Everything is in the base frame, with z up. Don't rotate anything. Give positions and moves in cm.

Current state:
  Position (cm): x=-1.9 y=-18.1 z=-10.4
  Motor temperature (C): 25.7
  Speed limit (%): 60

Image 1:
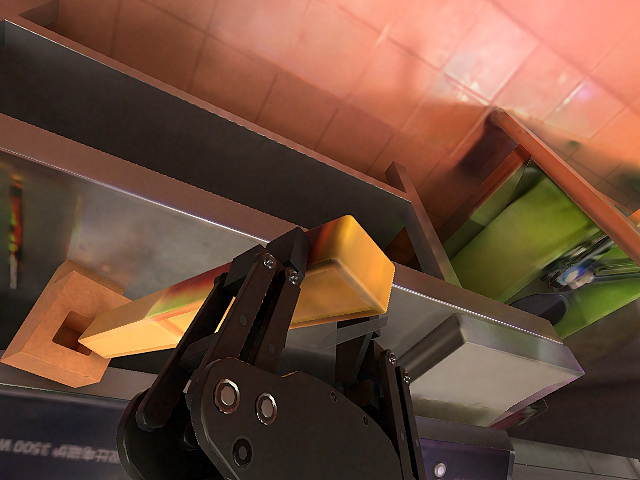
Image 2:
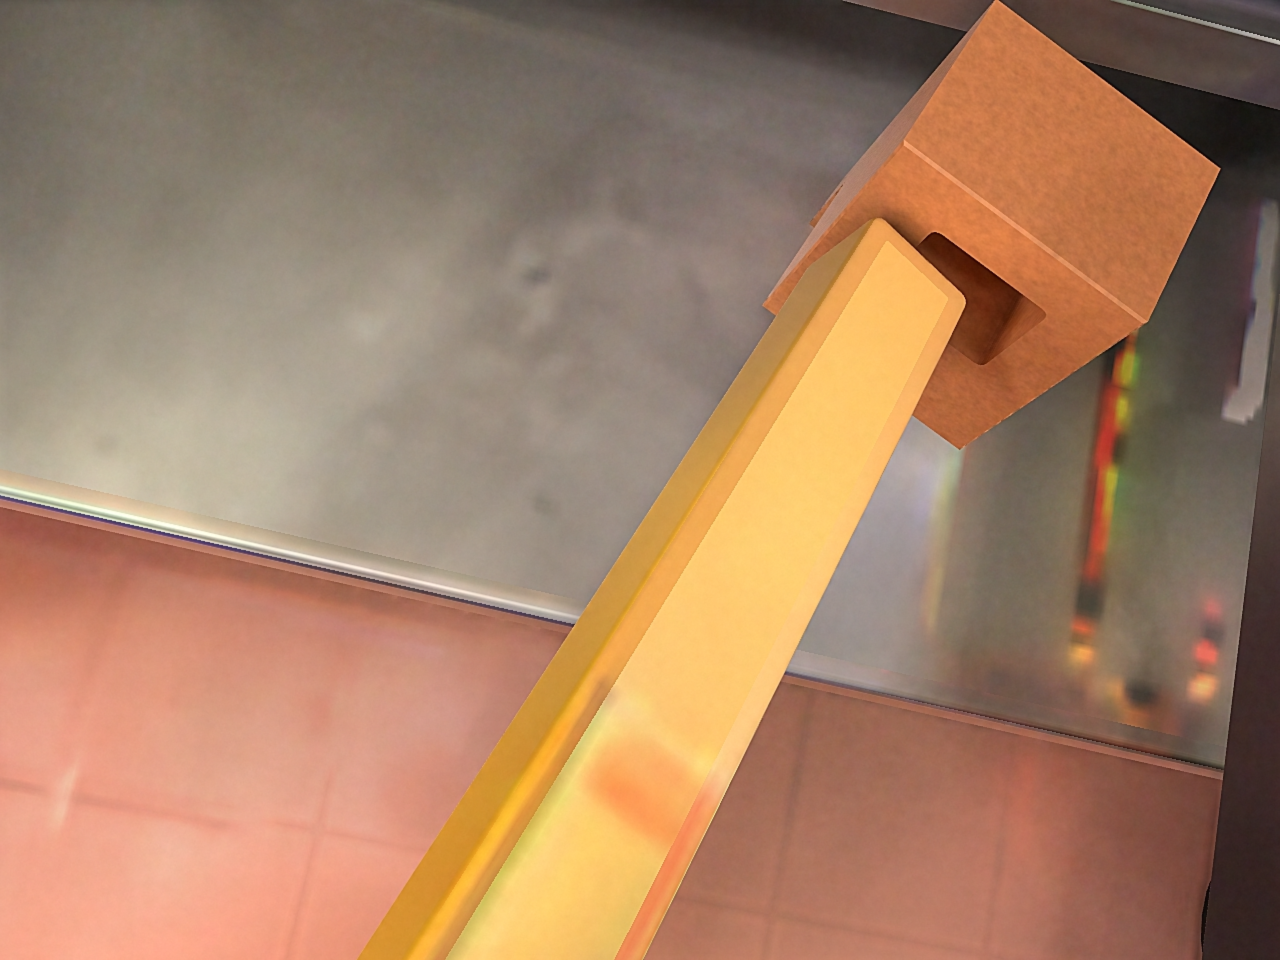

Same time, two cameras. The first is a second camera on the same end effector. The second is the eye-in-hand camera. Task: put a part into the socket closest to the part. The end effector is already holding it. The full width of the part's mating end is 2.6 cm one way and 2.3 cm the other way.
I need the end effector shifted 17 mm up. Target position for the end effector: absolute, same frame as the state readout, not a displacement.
x=-1.9 y=-18.1 z=-8.7
